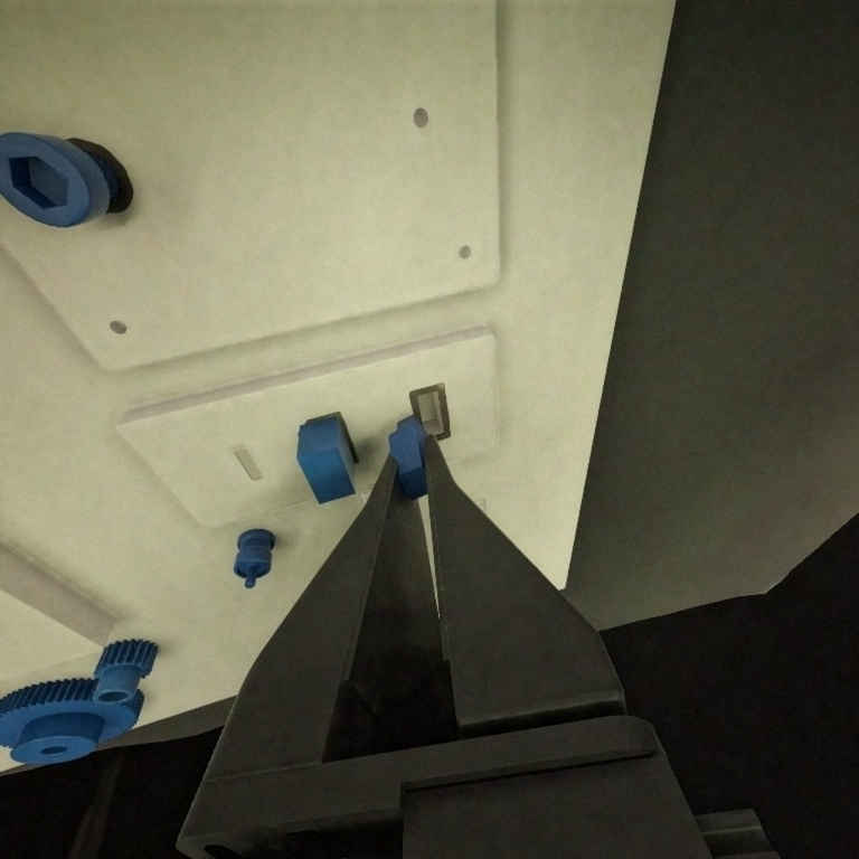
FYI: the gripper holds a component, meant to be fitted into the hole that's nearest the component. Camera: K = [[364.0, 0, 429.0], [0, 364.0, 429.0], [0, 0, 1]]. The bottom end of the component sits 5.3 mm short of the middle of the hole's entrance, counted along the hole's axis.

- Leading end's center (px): (419, 438)
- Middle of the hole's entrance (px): (431, 415)
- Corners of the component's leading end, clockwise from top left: (397, 421), (414, 413), (440, 453), (424, 461)
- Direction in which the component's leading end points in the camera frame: [0.01, -0.49, 0.87]
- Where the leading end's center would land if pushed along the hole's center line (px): (416, 429)
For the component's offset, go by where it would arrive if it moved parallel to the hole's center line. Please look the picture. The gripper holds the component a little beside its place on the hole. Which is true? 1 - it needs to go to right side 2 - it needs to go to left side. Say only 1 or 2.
1
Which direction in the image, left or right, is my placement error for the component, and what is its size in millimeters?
Left, 6.8 mm
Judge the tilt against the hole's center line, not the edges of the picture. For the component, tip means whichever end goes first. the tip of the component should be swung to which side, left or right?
left
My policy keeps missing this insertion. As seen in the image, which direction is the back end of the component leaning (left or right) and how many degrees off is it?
Left, 11 degrees
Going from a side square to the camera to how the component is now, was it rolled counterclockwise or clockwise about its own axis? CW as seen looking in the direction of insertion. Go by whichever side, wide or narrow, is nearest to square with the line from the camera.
Counterclockwise
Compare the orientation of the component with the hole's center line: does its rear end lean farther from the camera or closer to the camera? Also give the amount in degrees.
12 degrees closer
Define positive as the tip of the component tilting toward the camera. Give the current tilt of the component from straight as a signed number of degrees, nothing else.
-12
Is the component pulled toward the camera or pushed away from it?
pushed
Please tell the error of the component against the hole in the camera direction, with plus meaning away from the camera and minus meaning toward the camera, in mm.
+3.1 mm
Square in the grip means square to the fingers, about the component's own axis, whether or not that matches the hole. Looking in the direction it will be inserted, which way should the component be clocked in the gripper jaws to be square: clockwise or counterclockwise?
Clockwise
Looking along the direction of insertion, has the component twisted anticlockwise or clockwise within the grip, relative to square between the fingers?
anticlockwise
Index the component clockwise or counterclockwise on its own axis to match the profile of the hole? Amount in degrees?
20 degrees clockwise
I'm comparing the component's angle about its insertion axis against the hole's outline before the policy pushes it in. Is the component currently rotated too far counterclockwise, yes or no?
Yes.
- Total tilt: 16 degrees
